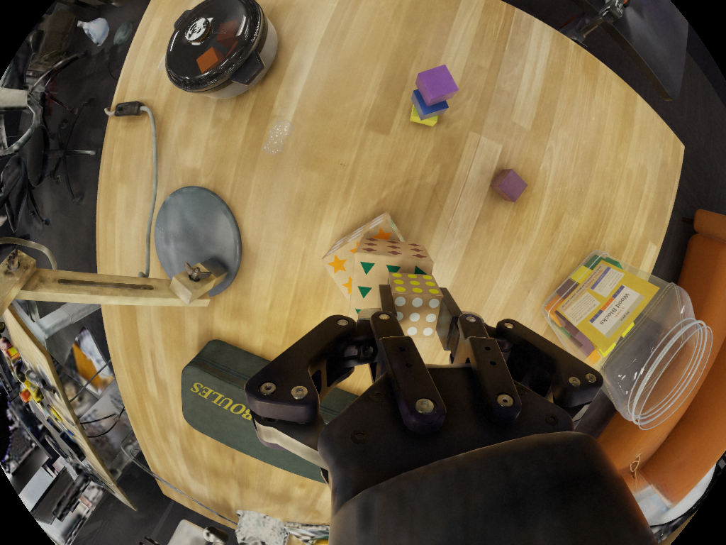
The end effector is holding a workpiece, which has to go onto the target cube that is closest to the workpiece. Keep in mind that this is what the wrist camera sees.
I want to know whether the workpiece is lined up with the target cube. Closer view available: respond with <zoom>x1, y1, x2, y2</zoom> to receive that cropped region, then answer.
<zoom>290, 160, 480, 350</zoom>
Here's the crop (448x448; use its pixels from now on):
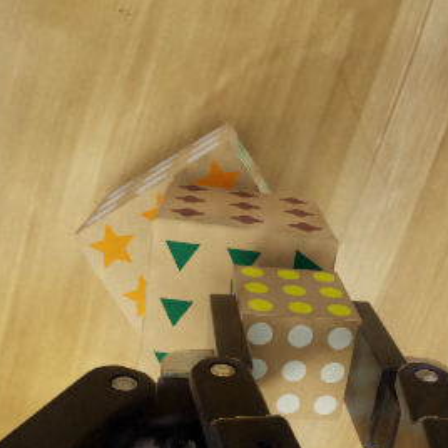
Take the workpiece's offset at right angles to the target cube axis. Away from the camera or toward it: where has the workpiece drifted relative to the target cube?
Toward it
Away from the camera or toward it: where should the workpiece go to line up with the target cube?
Away from it
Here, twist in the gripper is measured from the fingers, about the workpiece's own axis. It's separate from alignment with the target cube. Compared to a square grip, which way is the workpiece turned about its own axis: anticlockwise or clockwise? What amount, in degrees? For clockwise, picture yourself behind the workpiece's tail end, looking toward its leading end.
1° clockwise
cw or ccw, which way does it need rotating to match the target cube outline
cw
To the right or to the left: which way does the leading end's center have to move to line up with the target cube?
left
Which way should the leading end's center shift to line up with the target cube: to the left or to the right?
left
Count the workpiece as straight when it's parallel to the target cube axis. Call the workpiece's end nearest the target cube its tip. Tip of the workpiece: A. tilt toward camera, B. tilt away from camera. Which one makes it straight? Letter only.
B
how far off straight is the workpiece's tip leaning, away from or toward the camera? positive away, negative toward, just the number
-5°
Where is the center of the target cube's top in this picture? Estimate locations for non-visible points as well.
(234,316)
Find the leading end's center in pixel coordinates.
(278,315)
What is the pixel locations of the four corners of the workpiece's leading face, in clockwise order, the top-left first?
(232,263), (337,271), (319,362), (220,357)
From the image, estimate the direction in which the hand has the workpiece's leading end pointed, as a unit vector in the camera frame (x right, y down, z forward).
[0.01, -0.39, 0.92]
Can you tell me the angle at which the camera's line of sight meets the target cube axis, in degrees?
23
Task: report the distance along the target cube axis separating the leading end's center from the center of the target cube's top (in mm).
7.6
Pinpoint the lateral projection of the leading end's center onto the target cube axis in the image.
(234,326)
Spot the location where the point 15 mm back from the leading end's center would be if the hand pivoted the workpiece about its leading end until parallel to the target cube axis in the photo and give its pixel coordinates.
(281,337)
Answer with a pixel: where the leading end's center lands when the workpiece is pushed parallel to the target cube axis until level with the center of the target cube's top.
(276,305)
